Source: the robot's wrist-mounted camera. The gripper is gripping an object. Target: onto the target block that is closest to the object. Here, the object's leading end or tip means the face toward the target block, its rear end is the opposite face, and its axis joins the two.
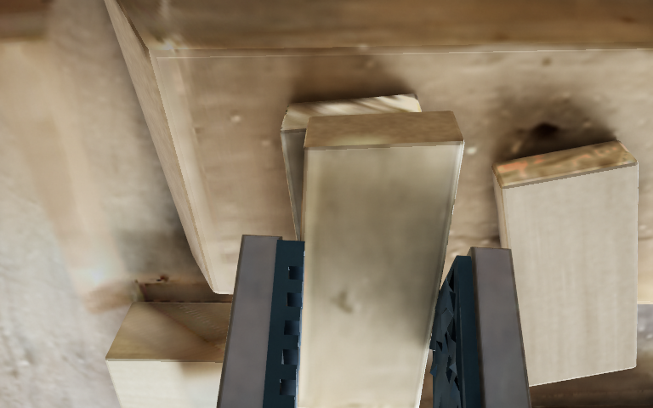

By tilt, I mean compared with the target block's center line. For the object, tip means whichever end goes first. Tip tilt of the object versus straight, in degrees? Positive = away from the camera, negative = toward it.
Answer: -2°
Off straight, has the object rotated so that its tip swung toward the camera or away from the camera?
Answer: Toward the camera
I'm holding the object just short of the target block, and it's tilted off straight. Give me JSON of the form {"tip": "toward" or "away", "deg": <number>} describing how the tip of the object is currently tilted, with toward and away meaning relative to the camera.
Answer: {"tip": "toward", "deg": 2}
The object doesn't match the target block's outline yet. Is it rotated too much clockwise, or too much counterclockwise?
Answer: It's rotated too much clockwise.
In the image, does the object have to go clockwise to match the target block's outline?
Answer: No.
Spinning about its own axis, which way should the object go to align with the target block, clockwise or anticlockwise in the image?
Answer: It should go anticlockwise.
